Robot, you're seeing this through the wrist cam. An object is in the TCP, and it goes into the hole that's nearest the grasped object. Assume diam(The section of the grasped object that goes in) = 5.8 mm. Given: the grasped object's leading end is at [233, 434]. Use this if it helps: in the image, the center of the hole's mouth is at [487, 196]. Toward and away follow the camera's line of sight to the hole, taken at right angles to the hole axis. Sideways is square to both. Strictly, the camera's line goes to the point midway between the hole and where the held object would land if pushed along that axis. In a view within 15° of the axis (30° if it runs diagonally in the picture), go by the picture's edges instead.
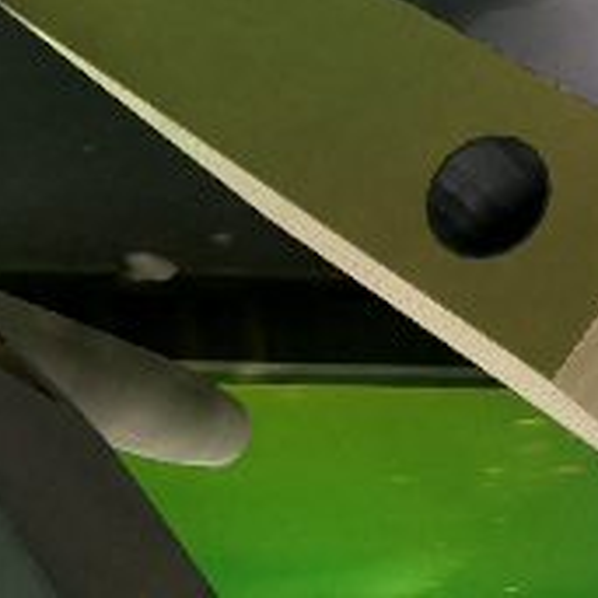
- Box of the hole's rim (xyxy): [430, 140, 545, 253]
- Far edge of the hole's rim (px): [443, 166]
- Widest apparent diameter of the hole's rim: 123 px
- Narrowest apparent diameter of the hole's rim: 105 px
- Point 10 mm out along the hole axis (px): [420, 134]
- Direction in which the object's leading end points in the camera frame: [0.57, 0.35, 0.75]
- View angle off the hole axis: 34°
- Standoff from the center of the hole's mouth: 11.1 mm
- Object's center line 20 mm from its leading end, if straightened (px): [54, 318]
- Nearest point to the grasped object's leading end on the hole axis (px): [413, 126]
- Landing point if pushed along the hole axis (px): [318, 489]
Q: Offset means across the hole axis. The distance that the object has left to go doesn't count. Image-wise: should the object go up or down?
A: Up
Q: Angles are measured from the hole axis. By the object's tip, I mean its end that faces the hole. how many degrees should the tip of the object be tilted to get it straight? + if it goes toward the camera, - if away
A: +7°
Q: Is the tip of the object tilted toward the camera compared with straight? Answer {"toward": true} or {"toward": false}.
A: {"toward": false}
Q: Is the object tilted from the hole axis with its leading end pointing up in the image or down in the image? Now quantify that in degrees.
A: Up, 6°
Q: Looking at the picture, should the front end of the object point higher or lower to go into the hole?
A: lower
